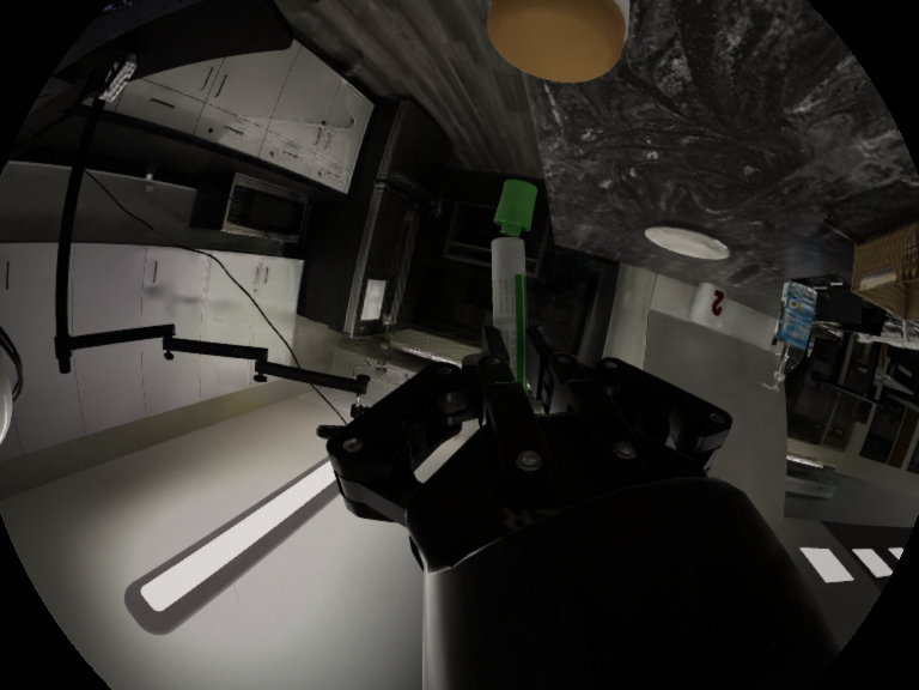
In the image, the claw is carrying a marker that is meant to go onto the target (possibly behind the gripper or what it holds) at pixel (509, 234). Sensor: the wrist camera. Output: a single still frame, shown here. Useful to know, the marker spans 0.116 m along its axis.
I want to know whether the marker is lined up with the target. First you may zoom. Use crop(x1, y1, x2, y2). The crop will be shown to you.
crop(450, 210, 570, 330)
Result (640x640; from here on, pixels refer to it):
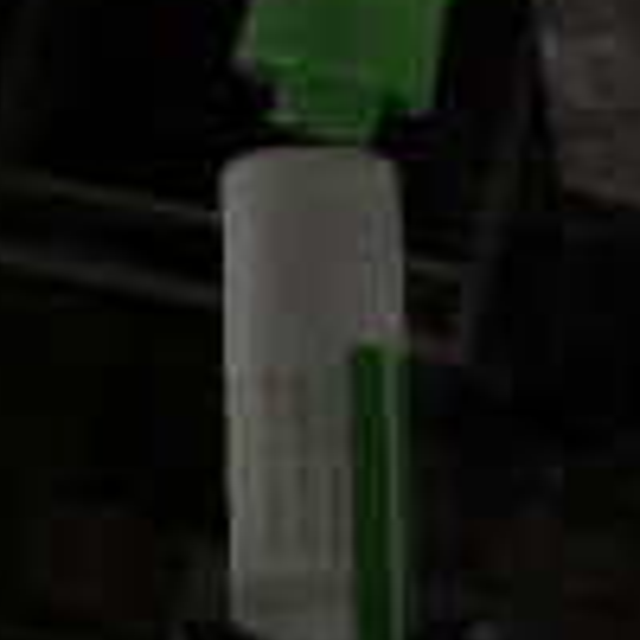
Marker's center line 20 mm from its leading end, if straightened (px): (261, 366)
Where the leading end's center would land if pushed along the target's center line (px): (314, 143)
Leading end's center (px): (309, 168)
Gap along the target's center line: 2 mm

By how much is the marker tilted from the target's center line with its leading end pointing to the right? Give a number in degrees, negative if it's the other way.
-15

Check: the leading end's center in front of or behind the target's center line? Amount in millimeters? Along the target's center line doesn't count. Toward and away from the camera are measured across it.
Can't tell exactly from this view: probably between 2 mm in front and 14 mm behind. I'd look again from closer, or from another side.
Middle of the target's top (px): (319, 135)
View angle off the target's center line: 81°
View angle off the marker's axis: 75°

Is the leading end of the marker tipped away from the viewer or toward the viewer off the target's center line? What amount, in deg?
8° away

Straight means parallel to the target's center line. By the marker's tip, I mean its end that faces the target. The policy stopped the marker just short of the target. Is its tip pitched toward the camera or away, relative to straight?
Its tip is pitched away from the camera.
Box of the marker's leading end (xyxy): [221, 143, 396, 190]
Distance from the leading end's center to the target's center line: 6 mm
